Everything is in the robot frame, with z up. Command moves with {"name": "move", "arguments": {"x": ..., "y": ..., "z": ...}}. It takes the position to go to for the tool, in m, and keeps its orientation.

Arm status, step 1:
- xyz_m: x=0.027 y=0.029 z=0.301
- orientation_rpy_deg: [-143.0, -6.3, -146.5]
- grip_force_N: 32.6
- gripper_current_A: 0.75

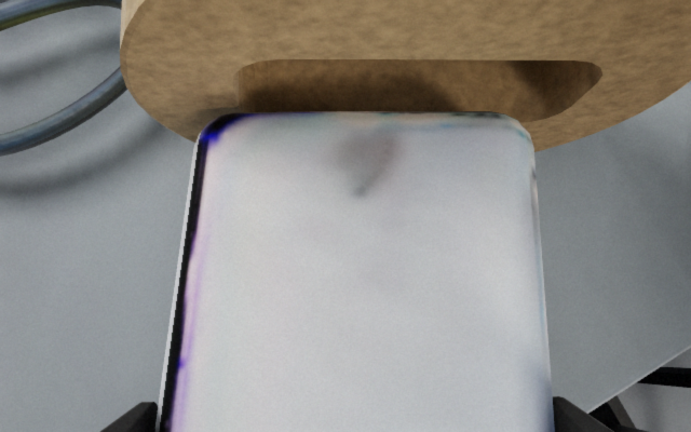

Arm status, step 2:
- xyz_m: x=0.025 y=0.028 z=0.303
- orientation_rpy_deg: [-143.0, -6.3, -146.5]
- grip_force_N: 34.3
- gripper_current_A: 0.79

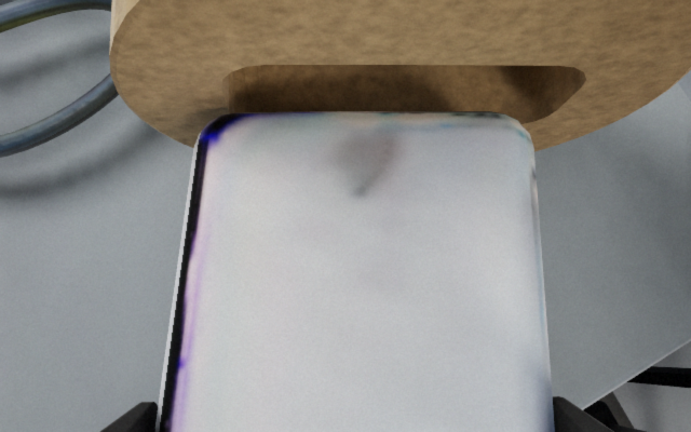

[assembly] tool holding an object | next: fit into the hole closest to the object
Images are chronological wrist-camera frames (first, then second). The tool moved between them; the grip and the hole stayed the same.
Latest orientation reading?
[-143.0, -6.3, -146.5]

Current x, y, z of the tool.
x=0.025 y=0.028 z=0.303
